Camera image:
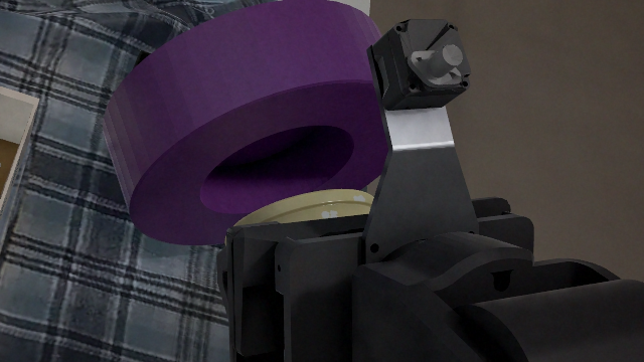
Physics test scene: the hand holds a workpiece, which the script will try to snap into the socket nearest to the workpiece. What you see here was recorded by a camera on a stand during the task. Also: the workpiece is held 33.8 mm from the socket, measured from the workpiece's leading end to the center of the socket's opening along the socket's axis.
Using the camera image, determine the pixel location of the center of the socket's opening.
[278, 171]
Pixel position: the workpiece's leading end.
[300, 221]
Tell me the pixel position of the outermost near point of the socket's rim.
[264, 137]
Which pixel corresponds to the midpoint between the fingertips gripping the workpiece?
[302, 257]
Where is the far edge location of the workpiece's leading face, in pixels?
[310, 243]
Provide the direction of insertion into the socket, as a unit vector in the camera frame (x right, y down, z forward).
[-0.36, -0.85, 0.40]
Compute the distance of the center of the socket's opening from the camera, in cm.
47.6 cm
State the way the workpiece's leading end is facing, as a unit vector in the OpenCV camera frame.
[-0.26, -0.90, 0.36]
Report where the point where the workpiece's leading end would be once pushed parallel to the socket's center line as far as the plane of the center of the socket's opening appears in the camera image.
[275, 159]
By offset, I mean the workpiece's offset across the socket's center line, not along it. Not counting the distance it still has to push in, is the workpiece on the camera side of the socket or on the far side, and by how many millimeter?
On the camera side, 14.3 mm.
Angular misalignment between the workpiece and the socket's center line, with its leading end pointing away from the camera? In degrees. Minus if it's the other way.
-3
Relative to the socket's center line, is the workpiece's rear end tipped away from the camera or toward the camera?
away
